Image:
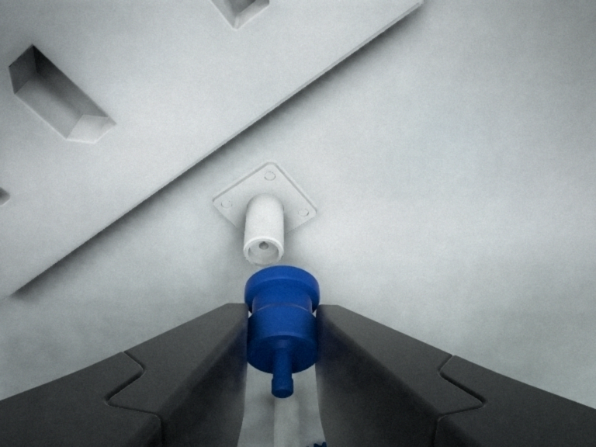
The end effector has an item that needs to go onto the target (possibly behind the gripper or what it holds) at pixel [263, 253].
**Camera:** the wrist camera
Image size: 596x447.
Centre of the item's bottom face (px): [282, 288]
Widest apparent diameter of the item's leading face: 75 px
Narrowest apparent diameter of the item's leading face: 47 px
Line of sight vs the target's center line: 41°
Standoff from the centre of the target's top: 7.7 mm
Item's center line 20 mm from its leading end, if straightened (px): [282, 375]
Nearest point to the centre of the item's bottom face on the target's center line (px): [262, 279]
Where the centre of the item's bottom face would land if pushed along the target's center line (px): [282, 262]

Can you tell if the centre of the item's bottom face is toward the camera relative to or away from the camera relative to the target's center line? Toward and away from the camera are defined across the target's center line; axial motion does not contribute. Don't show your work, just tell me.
Away

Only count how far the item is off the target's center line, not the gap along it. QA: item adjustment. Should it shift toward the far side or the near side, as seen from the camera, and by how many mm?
Near side, 2.4 mm
